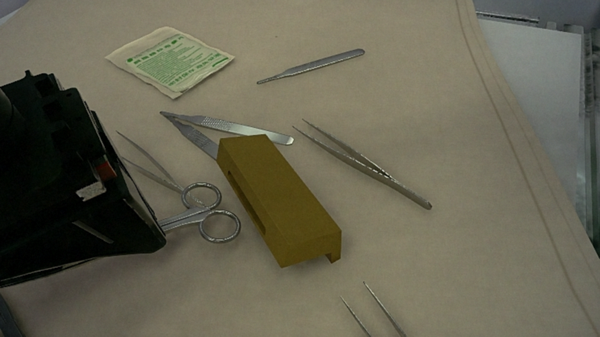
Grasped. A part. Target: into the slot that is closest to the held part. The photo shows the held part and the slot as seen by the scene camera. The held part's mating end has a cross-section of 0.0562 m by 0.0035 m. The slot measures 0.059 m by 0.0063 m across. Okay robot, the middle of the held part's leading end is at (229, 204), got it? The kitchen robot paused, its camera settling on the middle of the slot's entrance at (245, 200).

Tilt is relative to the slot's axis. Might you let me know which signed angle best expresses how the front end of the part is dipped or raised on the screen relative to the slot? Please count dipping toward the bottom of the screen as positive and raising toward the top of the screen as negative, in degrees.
-7°
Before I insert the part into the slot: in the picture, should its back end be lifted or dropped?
Lifted
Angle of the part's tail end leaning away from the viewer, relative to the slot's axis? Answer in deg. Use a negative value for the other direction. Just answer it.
3
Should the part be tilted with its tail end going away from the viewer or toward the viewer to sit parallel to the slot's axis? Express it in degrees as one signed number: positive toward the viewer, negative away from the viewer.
3
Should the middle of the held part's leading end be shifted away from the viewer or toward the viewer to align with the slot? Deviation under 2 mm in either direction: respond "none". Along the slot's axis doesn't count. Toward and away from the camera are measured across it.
toward
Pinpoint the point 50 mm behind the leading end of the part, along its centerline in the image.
(154, 230)
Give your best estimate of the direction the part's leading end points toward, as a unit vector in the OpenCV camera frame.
[0.82, -0.27, 0.51]
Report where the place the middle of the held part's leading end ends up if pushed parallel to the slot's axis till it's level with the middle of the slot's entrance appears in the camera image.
(236, 203)
